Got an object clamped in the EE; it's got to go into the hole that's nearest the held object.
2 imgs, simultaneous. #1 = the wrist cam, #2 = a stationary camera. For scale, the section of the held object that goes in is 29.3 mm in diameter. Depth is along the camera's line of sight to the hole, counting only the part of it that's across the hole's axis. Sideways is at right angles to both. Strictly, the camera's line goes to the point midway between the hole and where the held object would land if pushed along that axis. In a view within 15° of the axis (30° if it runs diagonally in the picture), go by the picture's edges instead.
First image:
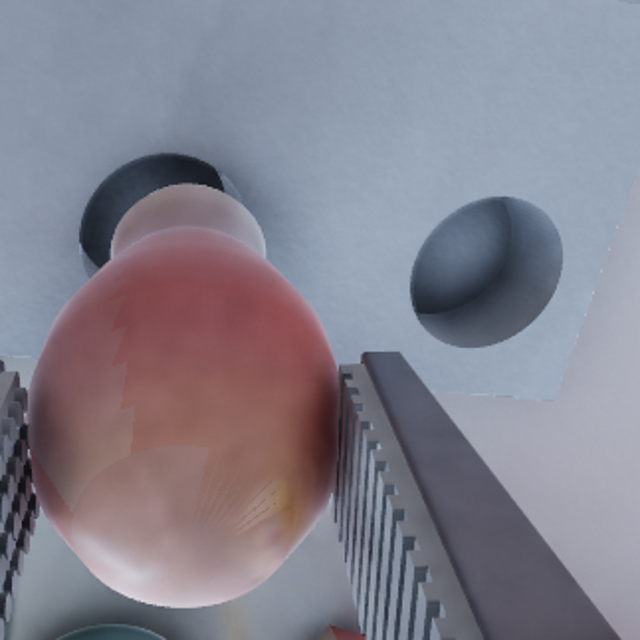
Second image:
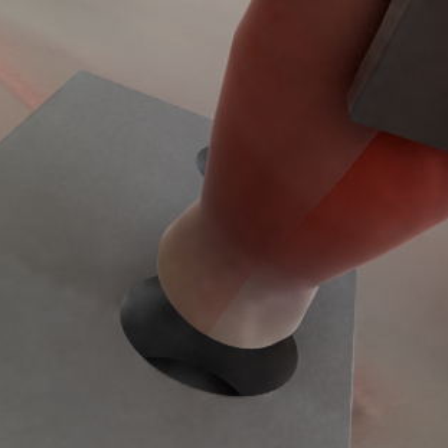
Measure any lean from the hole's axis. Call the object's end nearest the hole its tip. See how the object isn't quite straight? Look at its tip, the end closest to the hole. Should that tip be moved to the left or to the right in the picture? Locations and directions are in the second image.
Right

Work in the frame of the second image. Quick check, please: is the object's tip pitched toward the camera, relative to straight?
No

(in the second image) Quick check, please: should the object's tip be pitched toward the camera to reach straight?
Yes

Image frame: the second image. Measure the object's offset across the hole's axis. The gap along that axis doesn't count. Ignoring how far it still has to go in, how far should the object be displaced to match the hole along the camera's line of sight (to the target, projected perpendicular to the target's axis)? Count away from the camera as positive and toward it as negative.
-3 mm
